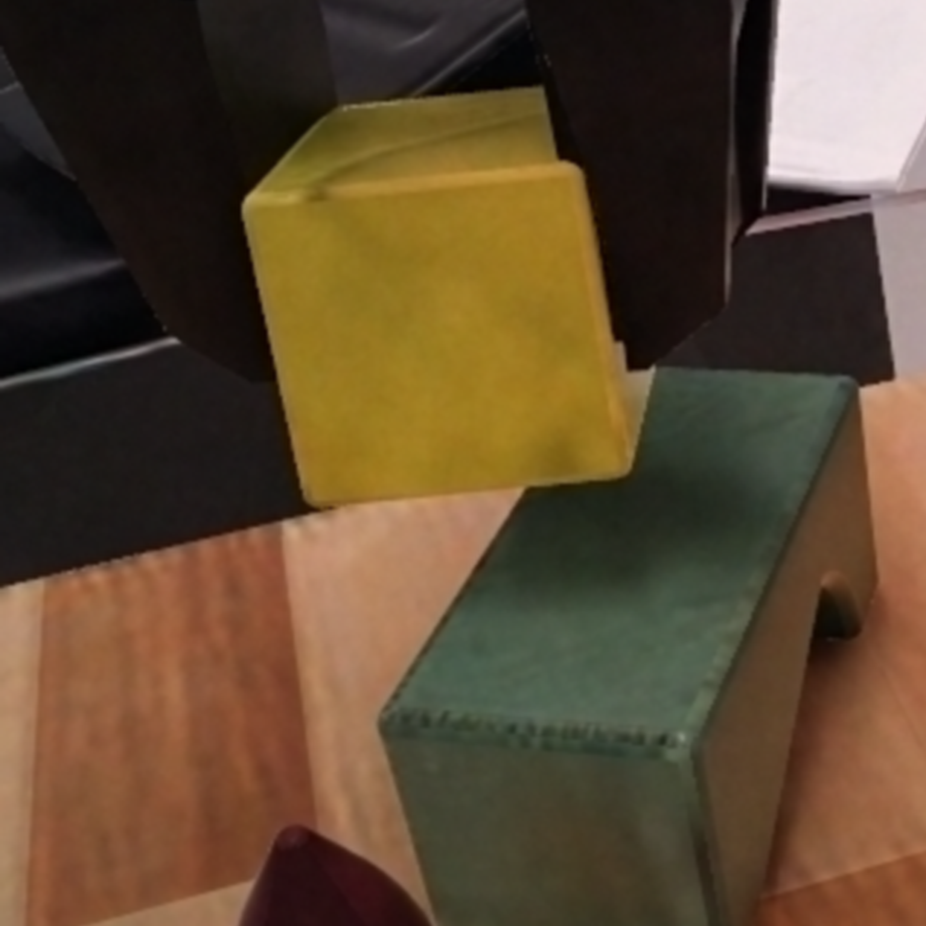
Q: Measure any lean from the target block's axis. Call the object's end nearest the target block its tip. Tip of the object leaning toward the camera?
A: Yes
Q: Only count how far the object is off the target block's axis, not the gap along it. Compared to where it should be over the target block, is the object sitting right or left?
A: left
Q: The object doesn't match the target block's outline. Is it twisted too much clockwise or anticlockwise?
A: anticlockwise
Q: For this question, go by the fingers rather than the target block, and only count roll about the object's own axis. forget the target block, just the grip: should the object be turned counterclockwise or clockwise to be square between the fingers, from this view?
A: clockwise
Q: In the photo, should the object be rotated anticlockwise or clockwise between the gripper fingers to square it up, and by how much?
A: It should be rotated 8° clockwise between the fingers.
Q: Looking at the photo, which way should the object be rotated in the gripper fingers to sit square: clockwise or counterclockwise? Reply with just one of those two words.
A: clockwise
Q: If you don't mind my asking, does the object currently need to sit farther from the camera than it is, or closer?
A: closer
